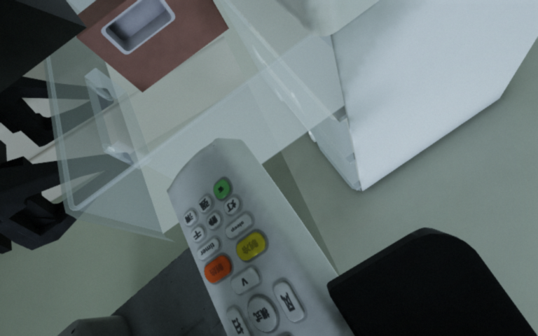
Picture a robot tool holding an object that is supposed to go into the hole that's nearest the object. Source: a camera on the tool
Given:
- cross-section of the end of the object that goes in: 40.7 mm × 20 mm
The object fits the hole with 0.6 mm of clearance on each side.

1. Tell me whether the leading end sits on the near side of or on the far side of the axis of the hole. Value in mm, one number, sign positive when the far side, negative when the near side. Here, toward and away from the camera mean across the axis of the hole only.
-5

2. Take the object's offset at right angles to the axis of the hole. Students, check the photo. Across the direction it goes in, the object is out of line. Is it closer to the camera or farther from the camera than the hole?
Closer

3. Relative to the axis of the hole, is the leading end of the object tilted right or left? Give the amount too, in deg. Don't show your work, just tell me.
3 degrees left

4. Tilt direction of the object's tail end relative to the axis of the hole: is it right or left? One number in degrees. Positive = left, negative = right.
-3

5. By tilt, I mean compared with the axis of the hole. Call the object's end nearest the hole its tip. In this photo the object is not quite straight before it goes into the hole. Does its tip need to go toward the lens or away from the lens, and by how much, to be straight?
Away from the lens, 14°

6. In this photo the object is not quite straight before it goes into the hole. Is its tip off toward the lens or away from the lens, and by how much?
Toward the lens, 14°

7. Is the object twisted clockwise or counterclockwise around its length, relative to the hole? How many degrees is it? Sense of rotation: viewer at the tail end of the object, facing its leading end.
24 degrees counterclockwise

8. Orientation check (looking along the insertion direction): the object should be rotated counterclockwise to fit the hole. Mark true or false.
False
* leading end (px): (202, 160)
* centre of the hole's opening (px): (139, 23)
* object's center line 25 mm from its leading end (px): (228, 209)
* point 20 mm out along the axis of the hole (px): (146, 38)
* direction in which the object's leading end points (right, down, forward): [-0.50, -0.82, 0.27]
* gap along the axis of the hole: 134 mm
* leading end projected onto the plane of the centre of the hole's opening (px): (134, 17)
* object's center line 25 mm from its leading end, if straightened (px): (223, 206)
